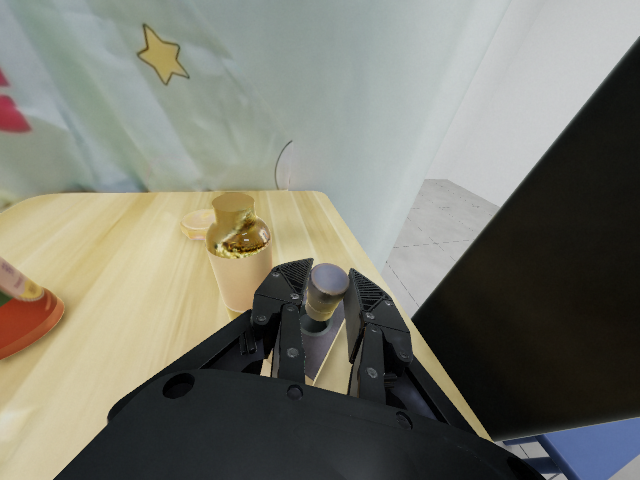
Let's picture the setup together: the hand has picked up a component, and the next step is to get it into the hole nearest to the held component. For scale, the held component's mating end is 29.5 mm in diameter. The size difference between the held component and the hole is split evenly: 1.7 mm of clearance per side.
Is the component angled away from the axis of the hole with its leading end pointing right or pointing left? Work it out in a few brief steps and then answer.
Leading end at [319, 308]
30 mm back along its center line: [325, 288]
If it were straight, that would be at [323, 288]
The difference has a component of 2.3 px right
At about 1.18 px/mm, that's 2.3 / 1.18 = 1.9 mm
Its tail end leans asin(1.9 / 30) = 4° that way, so its leading end points left
Answer: left
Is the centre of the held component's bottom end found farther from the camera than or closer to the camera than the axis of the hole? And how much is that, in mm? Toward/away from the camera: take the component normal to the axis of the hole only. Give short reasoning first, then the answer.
Leading end at [319, 308], hole at [313, 316]
Gap along the axis ≈ 16.7 mm
Pushed straight in, it lands at [317, 317]
Its miss has a component of 0.1 px closer to the camera
Scale that way ≈ 0.94 px/mm
Offset = 0.1 / 0.94 = 0.1 mm
Answer: closer, 0.1 mm
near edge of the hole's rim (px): [310, 332]
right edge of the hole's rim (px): [330, 320]
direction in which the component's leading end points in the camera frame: [-0.19, 0.77, 0.61]
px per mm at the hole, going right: 1.0
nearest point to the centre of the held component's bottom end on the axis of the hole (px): [315, 307]
